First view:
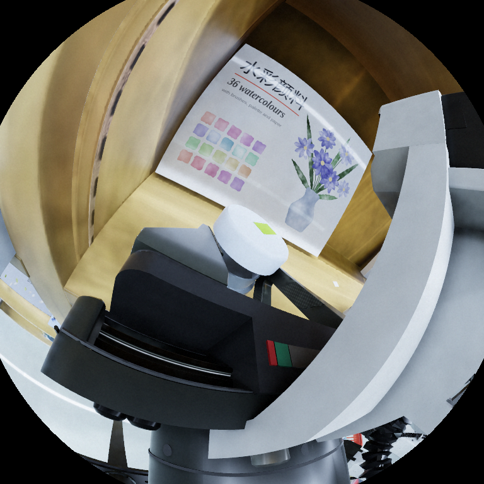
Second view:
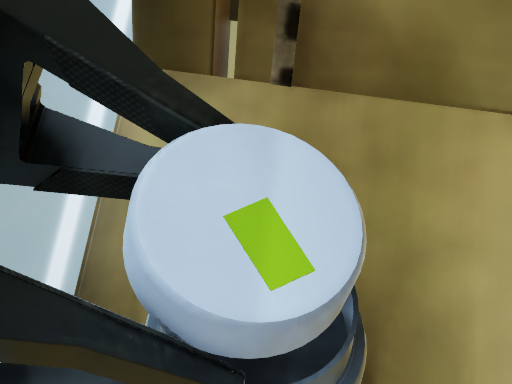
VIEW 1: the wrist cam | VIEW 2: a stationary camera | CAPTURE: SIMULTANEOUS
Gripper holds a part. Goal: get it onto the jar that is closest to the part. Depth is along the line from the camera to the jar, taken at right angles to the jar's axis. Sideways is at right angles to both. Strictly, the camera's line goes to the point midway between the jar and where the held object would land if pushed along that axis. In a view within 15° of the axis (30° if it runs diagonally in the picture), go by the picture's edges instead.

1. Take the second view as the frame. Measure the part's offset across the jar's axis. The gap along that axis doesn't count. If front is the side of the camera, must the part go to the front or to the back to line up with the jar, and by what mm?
To the front, 3.3 mm.
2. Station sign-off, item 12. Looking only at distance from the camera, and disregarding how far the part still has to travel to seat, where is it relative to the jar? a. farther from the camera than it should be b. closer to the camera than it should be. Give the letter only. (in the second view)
a
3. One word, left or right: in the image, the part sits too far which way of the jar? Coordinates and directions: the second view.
left
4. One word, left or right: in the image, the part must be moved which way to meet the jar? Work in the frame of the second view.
right
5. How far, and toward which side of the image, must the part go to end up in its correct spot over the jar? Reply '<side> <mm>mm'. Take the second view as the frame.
right 5.3mm
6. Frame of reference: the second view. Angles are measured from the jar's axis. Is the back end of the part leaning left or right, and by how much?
Right, 7°
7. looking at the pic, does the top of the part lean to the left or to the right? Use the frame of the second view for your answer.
right
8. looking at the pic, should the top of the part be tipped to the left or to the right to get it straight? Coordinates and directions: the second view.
left
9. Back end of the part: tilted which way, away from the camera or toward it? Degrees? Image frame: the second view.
Toward the camera, 4°
